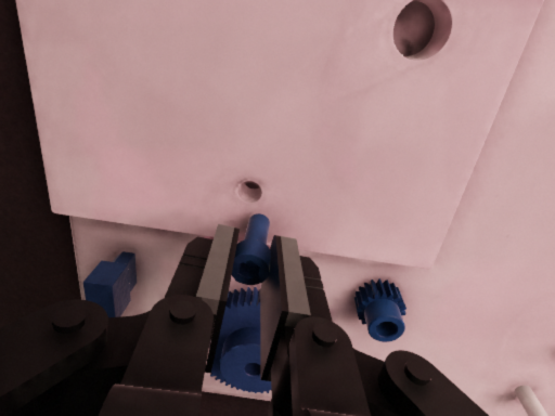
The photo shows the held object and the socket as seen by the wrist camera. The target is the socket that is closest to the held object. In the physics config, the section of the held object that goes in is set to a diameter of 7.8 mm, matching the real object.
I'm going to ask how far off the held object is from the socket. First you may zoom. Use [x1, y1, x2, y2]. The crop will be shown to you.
[210, 160, 350, 300]
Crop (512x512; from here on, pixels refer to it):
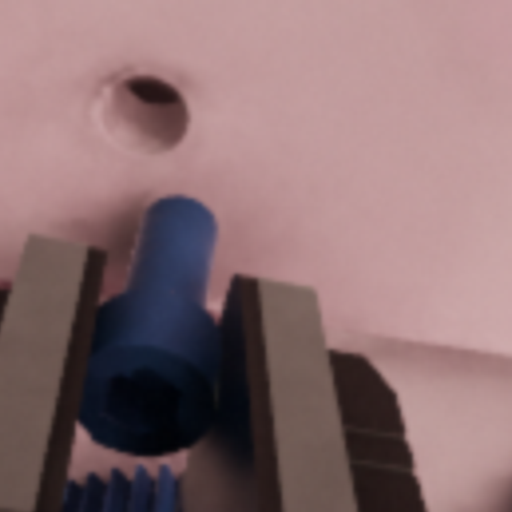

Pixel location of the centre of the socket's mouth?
[144, 117]

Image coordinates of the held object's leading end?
[179, 226]

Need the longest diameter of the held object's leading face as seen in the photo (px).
78 px

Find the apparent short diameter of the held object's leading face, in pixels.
65 px

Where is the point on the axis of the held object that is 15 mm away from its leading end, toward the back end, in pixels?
[160, 317]

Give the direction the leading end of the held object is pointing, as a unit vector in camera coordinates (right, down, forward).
[0.07, -0.51, 0.86]

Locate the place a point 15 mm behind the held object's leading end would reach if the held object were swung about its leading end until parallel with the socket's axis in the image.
[162, 308]

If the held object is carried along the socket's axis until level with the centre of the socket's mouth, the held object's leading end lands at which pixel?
[183, 210]

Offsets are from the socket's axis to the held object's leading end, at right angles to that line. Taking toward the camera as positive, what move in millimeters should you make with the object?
9.1 mm

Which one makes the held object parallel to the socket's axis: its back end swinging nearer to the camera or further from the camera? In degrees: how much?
nearer, 4°

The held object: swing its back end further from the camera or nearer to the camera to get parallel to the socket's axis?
nearer
